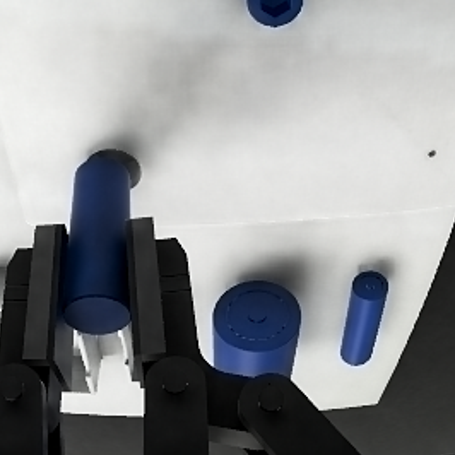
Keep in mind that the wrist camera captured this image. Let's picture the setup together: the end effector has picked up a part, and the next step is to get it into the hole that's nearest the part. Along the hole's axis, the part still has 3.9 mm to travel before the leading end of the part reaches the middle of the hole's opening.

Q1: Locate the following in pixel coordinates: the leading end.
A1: [102, 178]

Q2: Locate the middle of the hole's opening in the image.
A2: [112, 171]

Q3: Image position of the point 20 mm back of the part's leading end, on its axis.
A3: [100, 227]

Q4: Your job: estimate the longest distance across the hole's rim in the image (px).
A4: 57

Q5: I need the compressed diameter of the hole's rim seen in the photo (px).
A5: 43

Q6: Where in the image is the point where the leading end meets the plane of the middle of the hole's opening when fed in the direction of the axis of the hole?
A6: [103, 169]

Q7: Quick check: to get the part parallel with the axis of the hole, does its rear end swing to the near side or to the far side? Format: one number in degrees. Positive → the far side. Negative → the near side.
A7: 1

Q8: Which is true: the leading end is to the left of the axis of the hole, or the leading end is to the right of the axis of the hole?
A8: Left

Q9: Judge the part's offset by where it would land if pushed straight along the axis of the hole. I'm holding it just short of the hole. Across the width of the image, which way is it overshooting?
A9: To the left.

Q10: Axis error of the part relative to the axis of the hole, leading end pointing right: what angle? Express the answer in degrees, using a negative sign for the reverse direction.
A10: -5

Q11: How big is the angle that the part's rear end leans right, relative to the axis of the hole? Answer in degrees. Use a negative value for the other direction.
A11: 5

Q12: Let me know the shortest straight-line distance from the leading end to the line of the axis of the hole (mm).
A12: 3
